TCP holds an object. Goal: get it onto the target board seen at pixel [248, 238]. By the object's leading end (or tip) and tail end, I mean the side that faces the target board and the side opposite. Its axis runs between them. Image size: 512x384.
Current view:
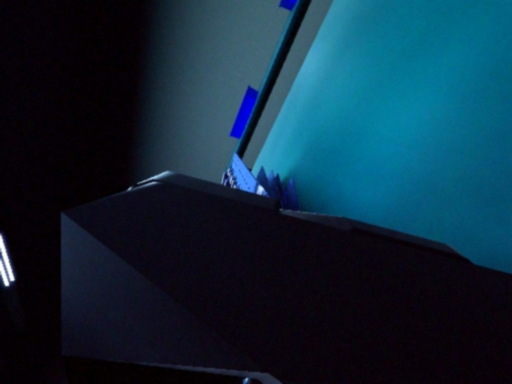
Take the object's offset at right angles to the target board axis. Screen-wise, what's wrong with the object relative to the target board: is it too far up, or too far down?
It's too far up on the screen.
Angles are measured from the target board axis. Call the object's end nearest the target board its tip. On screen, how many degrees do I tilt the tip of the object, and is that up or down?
10°, down
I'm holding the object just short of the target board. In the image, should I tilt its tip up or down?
Down
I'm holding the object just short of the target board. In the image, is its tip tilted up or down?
Up
